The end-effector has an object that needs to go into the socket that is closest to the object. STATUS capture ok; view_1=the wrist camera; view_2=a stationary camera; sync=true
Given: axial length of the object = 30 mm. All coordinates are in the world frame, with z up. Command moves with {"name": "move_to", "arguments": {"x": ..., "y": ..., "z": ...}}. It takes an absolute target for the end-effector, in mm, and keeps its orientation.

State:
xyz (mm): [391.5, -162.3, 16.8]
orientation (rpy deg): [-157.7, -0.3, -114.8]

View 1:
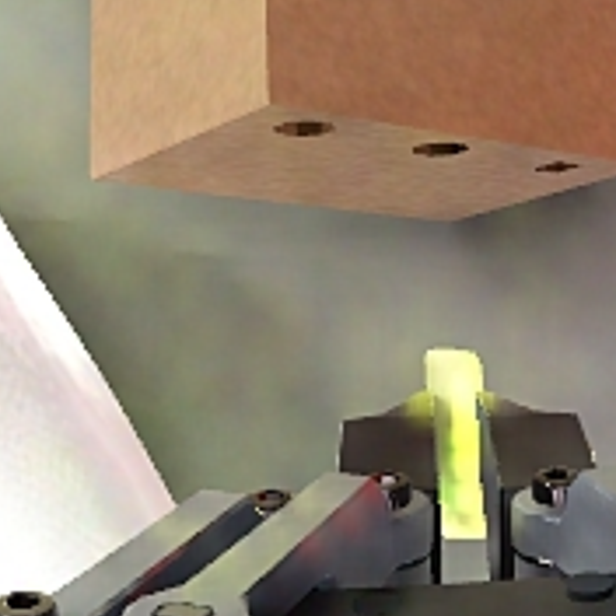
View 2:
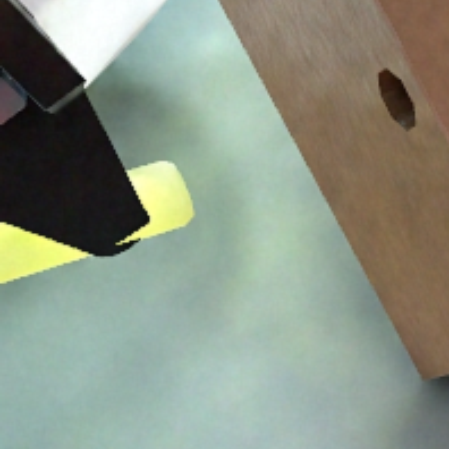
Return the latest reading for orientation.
[-157.7, -0.3, -114.8]
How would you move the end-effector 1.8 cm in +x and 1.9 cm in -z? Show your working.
Now at [391.5, -162.3, 16.8]
Move by [18.0, 0.0, -19.0]
x: 391.5 + 18.0 = 409.5
y: -162.3 + 0.0 = -162.3
z: 16.8 - 19.0 = -2.2
=> {"name": "move_to", "arguments": {"x": 409.5, "y": -162.3, "z": -2.2}}
